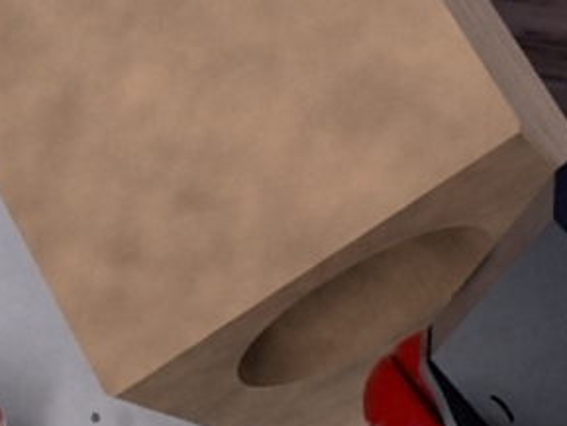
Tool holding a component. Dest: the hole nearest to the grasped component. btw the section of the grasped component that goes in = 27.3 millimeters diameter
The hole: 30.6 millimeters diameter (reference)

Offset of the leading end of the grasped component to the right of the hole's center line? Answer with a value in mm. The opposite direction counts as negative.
0.4

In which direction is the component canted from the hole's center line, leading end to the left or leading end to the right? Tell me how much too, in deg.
Left, 11°

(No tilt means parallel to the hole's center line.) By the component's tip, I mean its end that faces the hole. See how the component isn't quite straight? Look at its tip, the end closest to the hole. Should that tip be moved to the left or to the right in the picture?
Right

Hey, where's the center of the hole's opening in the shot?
(364, 308)

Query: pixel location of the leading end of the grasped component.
(393, 350)

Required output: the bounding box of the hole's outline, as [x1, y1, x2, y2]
[238, 225, 490, 387]

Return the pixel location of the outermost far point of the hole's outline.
(384, 342)

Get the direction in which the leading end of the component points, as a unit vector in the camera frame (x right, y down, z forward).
[-0.62, -0.73, 0.30]

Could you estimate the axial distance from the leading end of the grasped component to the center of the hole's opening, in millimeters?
5.5 mm

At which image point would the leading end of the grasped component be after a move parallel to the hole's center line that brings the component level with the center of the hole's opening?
(367, 306)
